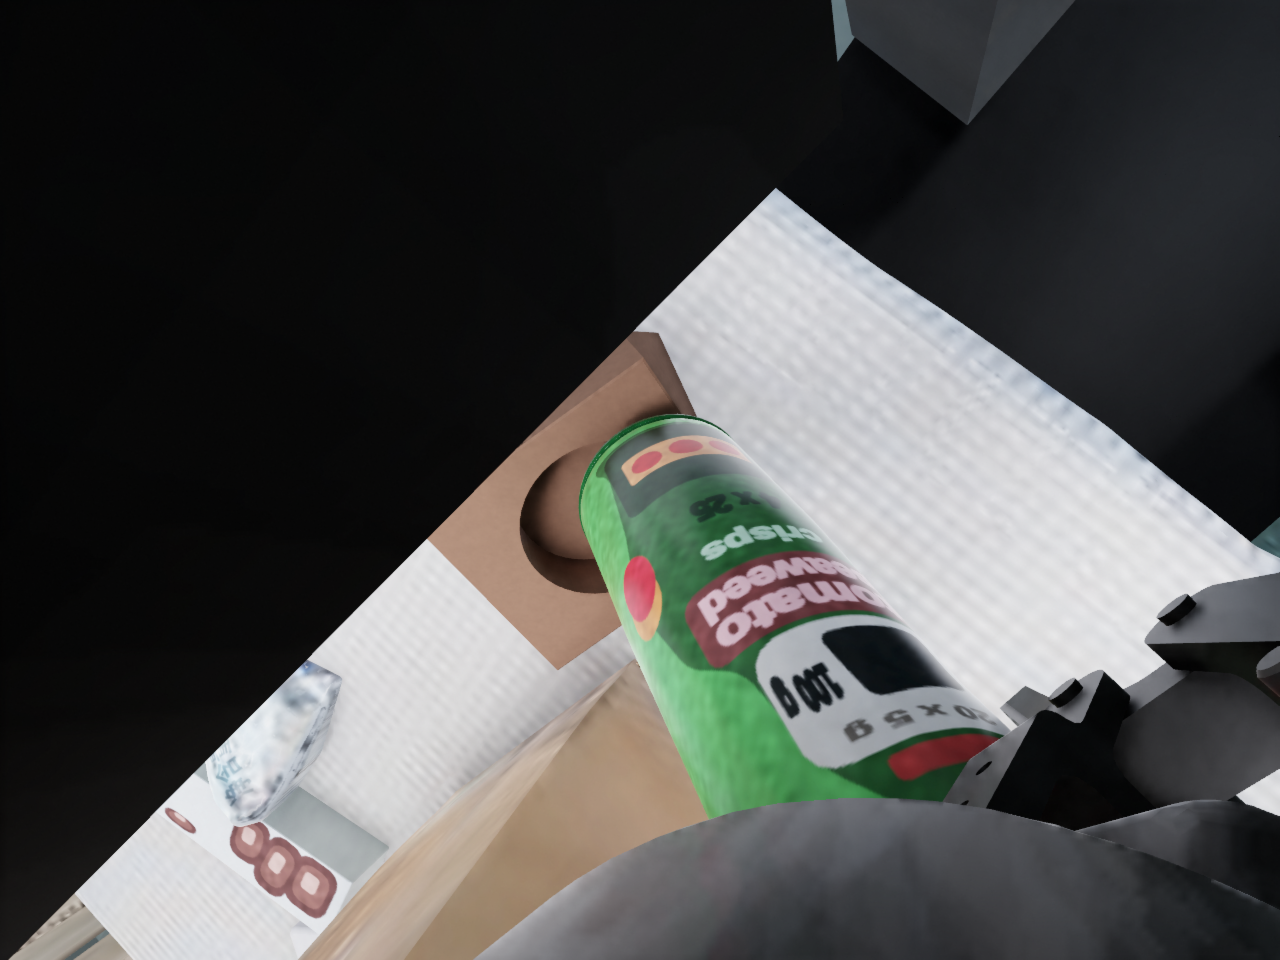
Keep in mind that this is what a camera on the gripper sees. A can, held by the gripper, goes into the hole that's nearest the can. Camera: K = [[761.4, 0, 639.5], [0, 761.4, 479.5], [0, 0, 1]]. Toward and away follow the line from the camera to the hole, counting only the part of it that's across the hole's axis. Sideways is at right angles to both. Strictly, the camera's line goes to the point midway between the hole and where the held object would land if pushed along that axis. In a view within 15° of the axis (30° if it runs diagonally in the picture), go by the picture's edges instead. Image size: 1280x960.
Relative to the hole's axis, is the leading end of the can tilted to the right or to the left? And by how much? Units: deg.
0°
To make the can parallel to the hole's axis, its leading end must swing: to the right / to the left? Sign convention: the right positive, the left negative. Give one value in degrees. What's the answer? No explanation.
0
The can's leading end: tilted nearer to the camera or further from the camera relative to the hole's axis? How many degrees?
0°
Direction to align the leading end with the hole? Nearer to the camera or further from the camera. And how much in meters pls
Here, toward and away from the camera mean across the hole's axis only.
Further, 0.0062 m
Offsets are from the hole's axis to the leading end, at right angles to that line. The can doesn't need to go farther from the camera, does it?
Yes, it does.
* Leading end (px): [663, 494]
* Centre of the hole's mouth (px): [606, 520]
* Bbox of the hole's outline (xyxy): [519, 441, 688, 593]
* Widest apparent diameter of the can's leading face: 174 px
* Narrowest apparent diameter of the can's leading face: 147 px
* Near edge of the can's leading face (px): [628, 423]
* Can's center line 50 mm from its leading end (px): [705, 559]
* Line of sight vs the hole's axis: 30°
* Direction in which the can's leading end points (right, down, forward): [-0.25, -0.41, 0.88]
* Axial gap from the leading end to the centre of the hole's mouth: 0.0134 m
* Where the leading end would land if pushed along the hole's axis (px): [654, 480]
